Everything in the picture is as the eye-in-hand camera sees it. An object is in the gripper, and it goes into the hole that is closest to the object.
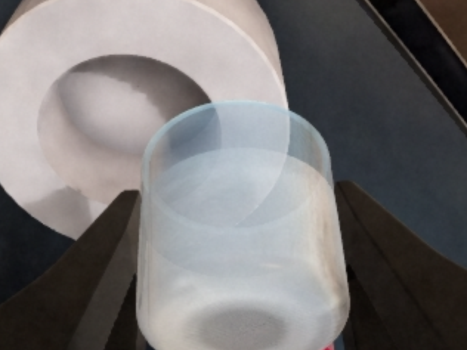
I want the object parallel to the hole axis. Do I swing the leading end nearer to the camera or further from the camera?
further
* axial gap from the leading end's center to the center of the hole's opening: 14 mm
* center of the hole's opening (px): (128, 137)
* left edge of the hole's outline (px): (36, 128)
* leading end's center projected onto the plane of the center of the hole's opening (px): (234, 130)
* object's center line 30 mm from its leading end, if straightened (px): (241, 288)

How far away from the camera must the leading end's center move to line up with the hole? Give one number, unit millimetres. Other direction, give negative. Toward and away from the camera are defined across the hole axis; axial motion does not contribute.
4
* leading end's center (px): (236, 171)
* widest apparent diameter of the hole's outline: 186 px
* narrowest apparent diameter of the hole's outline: 152 px
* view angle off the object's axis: 45°
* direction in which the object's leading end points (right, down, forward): [-0.01, -0.56, 0.83]

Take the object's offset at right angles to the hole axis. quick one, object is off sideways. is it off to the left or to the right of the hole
to the right

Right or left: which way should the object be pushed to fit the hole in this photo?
It should be pushed to the left.
